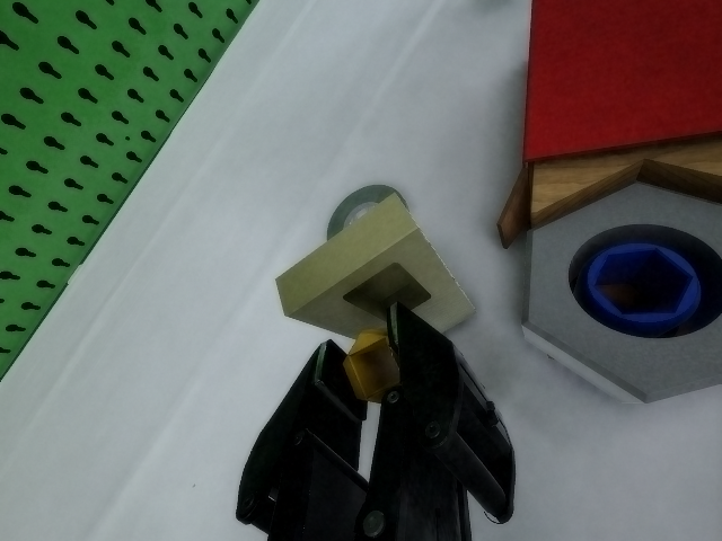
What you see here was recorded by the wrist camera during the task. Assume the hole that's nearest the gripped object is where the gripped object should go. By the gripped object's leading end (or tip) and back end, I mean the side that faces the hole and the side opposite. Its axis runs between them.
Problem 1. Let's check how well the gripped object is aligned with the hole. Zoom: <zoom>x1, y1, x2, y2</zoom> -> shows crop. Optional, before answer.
<zoom>220, 190, 460, 430</zoom>
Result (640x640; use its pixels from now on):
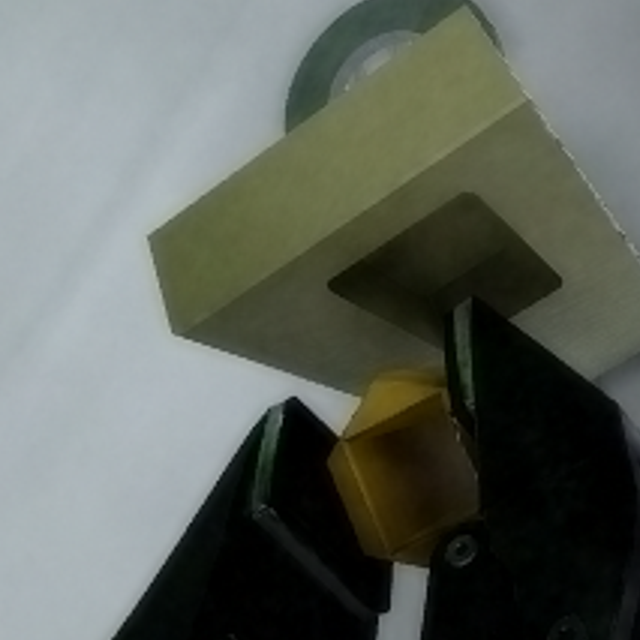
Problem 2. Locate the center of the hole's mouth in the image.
[458, 284]
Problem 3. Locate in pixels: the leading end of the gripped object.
[428, 367]
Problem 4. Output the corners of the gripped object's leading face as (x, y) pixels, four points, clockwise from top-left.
[354, 383], [386, 365], [483, 355], [458, 368]
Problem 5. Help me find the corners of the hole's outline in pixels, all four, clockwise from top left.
[320, 286], [469, 187], [567, 283], [450, 354]
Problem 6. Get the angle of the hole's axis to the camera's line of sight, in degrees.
64°
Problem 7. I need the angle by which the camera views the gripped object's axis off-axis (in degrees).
83°
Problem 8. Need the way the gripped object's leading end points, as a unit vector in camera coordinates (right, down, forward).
[-0.41, -0.86, 0.31]
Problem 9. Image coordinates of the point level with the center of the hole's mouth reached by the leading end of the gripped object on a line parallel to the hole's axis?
[406, 318]
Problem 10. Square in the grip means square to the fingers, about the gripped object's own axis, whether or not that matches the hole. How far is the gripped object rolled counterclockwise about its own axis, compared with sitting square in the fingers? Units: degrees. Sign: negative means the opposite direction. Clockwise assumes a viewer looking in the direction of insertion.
0
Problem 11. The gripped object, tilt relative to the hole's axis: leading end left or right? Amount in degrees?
0°
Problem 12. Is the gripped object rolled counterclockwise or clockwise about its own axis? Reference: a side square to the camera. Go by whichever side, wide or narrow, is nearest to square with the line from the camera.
counterclockwise
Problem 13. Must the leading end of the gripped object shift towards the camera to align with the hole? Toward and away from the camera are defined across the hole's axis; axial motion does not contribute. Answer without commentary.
yes
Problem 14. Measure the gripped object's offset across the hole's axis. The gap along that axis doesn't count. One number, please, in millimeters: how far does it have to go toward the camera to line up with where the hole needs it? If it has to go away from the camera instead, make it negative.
+3.2 mm
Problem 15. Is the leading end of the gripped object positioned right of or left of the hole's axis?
left
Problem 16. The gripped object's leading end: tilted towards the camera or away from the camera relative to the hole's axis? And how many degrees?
towards, 15°
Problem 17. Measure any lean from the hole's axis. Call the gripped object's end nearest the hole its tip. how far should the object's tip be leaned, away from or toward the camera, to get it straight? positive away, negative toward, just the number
+15°
